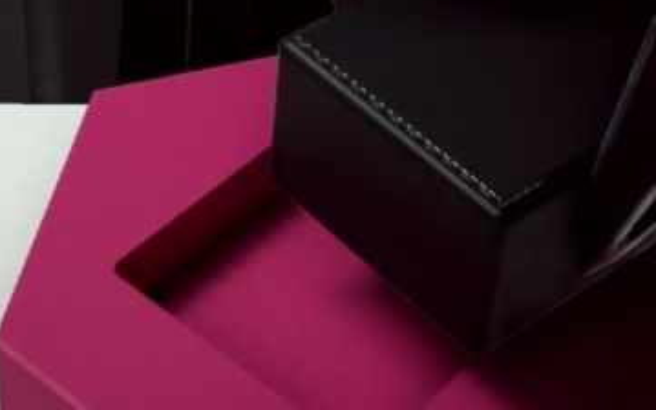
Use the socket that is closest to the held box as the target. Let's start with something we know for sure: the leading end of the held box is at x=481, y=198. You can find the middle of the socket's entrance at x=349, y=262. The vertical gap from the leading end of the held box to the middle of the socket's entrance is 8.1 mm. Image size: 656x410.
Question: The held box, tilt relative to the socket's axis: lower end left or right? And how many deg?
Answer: left, 1°

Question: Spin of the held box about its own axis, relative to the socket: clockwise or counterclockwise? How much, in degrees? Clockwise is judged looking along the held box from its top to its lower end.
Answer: clockwise, 8°

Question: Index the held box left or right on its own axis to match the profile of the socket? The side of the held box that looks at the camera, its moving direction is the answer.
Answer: right

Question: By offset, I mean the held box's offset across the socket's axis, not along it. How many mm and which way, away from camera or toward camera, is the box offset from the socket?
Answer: 10 mm away from the camera.

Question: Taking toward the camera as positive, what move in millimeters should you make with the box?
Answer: 10 mm
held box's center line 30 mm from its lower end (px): x=506, y=56
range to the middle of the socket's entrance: 32.6 cm
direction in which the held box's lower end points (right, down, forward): [-0.03, 0.73, 0.68]
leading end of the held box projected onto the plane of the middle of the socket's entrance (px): x=475, y=233
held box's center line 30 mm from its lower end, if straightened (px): x=502, y=58
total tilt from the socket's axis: 1°
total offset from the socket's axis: 22 mm
